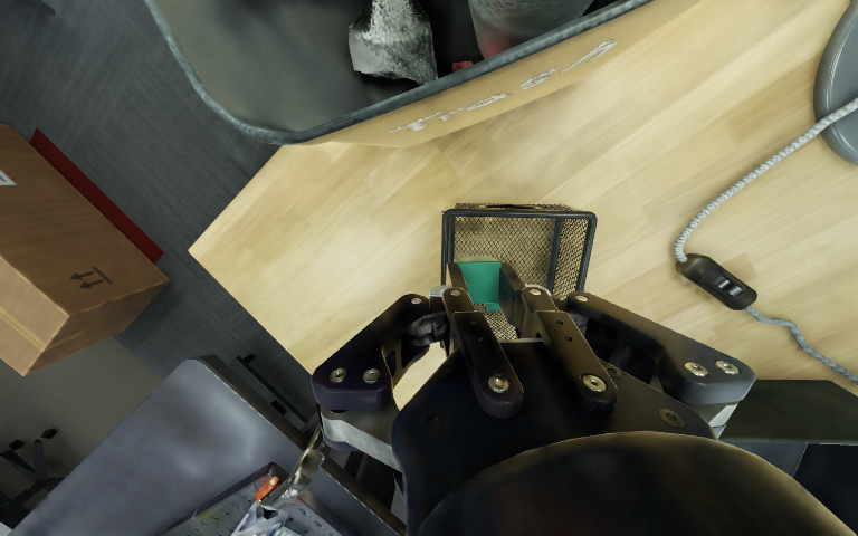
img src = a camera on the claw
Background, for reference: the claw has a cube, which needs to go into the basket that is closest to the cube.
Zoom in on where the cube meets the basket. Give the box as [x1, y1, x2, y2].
[290, 60, 690, 460]
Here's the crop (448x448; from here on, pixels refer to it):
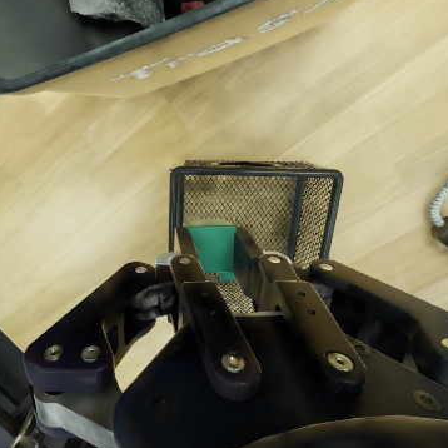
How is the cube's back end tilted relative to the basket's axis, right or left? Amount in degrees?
Right, 11°
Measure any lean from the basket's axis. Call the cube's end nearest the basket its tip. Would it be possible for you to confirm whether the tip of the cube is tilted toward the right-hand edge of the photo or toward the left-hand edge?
It is tilted toward the left-hand edge.
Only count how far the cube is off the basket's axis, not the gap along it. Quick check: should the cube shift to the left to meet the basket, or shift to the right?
It should shift to the right.
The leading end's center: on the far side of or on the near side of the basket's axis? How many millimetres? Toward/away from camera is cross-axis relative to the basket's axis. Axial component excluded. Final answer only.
Near side, 21.0 mm
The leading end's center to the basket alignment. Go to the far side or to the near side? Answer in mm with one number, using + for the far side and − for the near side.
21.0
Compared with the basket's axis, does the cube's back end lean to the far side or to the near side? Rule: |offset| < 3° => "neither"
Near side
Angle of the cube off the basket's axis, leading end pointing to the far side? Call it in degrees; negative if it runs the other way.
6
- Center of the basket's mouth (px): (245, 257)
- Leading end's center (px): (203, 240)
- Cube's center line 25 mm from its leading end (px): (211, 250)
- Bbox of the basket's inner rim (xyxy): [173, 174, 336, 330]
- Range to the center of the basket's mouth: 20.8 cm
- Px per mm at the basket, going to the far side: 1.4
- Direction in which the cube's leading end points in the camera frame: [-0.03, -0.18, 0.98]
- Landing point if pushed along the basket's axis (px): (202, 234)
